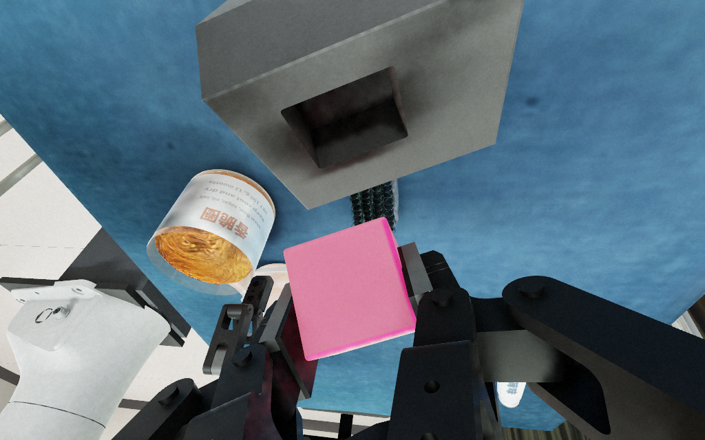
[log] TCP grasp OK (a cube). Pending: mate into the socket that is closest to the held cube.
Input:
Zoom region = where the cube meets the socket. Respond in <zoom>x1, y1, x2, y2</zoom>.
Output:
<zoom>110, 0, 550, 440</zoom>
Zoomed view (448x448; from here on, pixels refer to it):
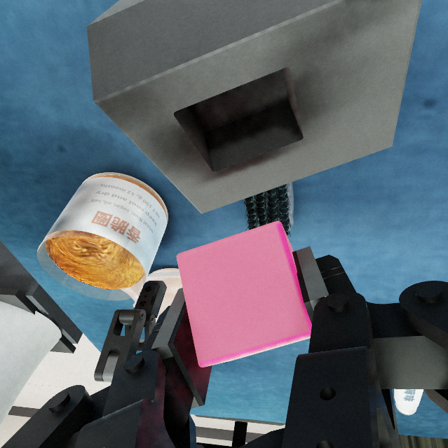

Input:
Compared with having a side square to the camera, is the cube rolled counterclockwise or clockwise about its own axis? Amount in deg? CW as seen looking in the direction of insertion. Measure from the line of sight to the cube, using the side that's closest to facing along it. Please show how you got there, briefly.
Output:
Across its leading end, its midline runs from (194, 264) to (286, 234)
Square to the camera, that would run from (191, 262) to (286, 236)
So it's rolled about 10° counterclockwise
Final answer: counterclockwise, 10°

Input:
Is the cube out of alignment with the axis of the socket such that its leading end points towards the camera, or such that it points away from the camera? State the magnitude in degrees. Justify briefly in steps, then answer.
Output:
If it were straight, the cube would be seen about 69° from end-on
It's seen about 73° from end-on
Its rear end leans 73 - 69 = 4° away from the camera, so its leading end points towards the camera
Final answer: towards, 4°

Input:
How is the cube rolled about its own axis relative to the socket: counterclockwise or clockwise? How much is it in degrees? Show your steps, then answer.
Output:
Across its leading end, its midline runs from (194, 264) to (286, 234)
Matched to the socket, that would run from (194, 264) to (286, 233)
So it's rolled about 1° clockwise
Final answer: clockwise, 1°

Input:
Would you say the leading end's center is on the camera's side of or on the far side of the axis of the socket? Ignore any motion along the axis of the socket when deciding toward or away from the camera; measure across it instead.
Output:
far side

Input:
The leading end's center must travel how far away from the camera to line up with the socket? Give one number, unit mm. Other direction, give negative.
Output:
-16.5

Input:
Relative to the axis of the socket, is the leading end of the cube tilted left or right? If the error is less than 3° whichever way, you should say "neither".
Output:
neither

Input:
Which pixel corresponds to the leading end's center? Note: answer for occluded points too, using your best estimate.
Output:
(239, 249)

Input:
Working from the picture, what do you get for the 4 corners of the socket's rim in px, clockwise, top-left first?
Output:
(172, 112), (289, 65), (303, 139), (213, 172)

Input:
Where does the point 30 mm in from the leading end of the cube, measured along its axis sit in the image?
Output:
(261, 332)

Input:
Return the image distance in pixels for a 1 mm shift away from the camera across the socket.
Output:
1.8

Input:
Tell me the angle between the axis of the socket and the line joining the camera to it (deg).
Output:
51°

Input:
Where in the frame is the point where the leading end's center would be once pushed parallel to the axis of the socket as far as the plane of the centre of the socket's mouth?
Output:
(217, 162)

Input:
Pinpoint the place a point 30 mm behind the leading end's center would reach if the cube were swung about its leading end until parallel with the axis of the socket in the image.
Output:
(260, 331)

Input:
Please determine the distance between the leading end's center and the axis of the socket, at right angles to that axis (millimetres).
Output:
21.8 mm
